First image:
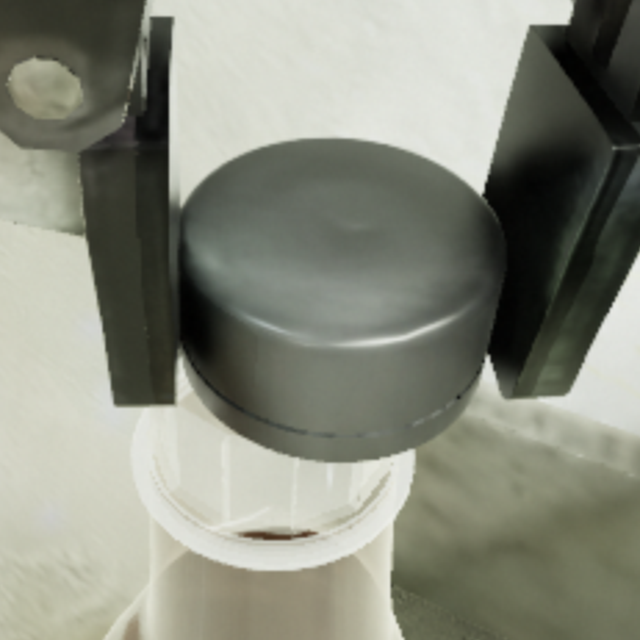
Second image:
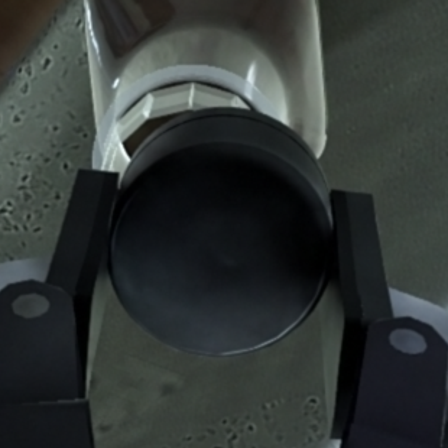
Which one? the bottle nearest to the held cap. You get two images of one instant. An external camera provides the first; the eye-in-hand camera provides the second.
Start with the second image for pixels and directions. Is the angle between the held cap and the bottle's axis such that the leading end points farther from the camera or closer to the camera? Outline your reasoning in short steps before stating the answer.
If it were straight, the held cap would be seen about 20° from end-on
It's seen about 25° from end-on
Its rear end leans 25 - 20 = 5° farther from the camera, so its leading end points closer to the camera
Final answer: Closer
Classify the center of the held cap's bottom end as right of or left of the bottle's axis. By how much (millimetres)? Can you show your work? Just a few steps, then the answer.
Leading end at [223, 207], bottle at [187, 191]
Gap along the axis ≈ 3.3 mm
Pushed straight on, it lands at [223, 201]
Its miss has a component of 36.8 px right
Scale that way ≈ 5.48 px/mm
Offset = 36.8 / 5.48 = 6.7 mm
Final answer: 6.7 mm right
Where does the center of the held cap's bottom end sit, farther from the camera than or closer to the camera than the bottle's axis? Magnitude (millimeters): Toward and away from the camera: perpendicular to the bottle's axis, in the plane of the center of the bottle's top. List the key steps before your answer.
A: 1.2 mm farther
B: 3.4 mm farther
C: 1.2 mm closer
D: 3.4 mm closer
The second image: leading end at [223, 207], bottle at [187, 191]
The first image: leading end at [330, 335], bottle at [276, 350]
Let g be the gap along the axis, d the offset away from the second image's camera, and s the offset to the right in the second image
s ≈ 6.7 mm
In the second image it looks 1.9 mm out along the axis: 0.34 g + 0.94 d - 0.05 s = 1.9
In the first image it looks 2.2 mm out along the axis: 0.76 g - 0.65 d + 0.07 s = 2.2
Solving: g = 3.3 mm, d = 1.2 mm
Final answer: A
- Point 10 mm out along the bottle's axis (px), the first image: [278, 288]
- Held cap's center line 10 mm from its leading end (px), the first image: [337, 274]
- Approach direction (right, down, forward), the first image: [-0.03, 0.85, 0.52]
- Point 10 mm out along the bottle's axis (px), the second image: [184, 211]
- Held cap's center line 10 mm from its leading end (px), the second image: [222, 233]
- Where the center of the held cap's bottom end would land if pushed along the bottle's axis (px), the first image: [329, 354]
